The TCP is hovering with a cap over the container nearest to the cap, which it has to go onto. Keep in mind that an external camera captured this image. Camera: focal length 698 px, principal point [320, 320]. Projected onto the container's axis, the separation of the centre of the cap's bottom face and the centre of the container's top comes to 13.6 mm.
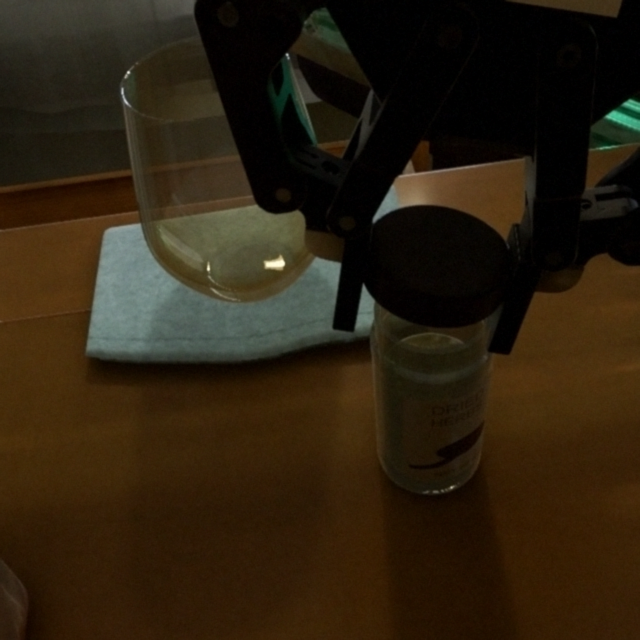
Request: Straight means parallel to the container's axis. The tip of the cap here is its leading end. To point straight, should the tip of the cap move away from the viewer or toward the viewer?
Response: away

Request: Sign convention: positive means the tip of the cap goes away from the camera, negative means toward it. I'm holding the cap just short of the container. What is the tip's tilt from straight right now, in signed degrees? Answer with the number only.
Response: -4

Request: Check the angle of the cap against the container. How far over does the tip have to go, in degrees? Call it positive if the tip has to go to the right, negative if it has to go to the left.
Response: +10°

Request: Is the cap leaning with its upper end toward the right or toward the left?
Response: Its upper end is leaning toward the right.

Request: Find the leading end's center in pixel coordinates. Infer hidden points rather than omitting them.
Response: [431, 277]

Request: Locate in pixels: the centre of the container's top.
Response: [433, 308]

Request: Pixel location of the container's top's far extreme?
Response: [434, 266]

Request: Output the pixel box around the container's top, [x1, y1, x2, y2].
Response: [373, 267, 493, 353]

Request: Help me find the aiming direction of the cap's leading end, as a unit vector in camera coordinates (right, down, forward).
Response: [-0.08, 0.70, 0.71]

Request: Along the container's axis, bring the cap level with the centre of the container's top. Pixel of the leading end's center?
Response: [430, 308]
